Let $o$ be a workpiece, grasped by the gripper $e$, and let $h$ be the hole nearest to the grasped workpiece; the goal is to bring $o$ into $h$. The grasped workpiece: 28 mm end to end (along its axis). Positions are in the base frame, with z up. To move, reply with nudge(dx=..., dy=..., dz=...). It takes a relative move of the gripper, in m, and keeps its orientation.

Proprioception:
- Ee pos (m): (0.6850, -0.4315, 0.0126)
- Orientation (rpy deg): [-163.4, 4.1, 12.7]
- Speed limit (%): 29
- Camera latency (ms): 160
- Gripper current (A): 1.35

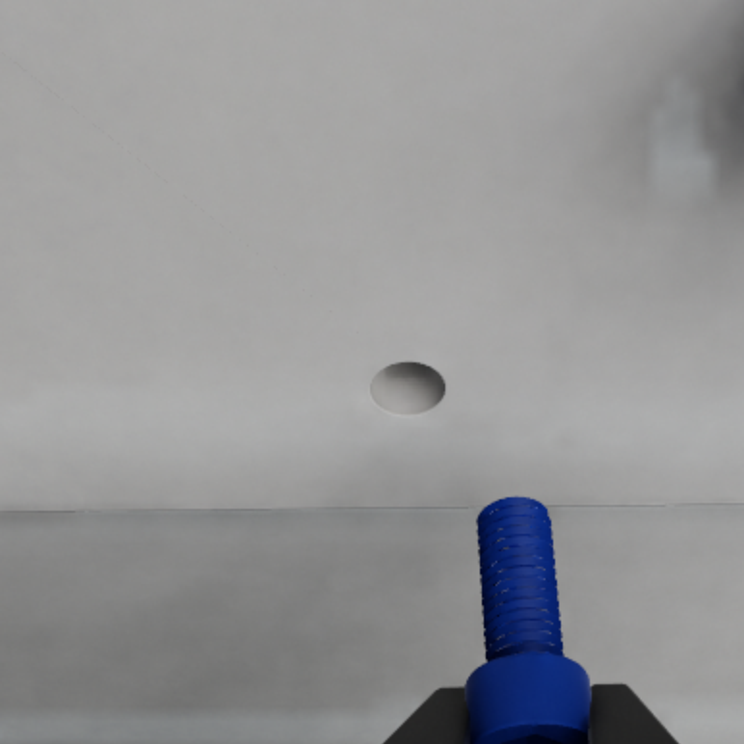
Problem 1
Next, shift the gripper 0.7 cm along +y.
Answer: nudge(dx=0.0000, dy=0.0070, dz=0.0000)

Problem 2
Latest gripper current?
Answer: 1.35 A

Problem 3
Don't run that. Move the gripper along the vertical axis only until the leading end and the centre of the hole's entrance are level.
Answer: nudge(dx=0.0000, dy=0.0000, dz=-0.0237)
